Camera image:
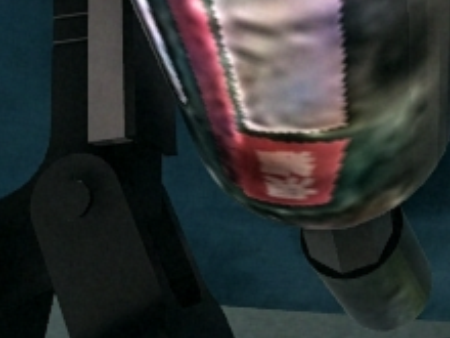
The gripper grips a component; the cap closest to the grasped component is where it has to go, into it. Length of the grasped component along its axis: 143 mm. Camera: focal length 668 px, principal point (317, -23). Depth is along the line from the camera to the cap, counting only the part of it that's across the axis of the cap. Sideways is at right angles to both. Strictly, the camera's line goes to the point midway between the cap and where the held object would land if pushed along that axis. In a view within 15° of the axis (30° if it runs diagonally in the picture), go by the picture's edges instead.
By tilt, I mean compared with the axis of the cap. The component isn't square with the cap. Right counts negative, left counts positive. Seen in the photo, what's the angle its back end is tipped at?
-10°
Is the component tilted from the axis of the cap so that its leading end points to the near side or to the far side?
Far side
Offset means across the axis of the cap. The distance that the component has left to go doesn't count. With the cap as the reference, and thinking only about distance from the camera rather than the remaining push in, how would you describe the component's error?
Closer to the camera than the target
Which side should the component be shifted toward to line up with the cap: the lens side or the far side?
the far side
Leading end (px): (346, 227)
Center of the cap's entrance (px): (350, 225)
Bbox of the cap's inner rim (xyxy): [306, 183, 395, 272]
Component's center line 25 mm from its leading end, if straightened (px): (312, 173)
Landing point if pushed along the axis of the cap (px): (353, 238)
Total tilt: 13 deg
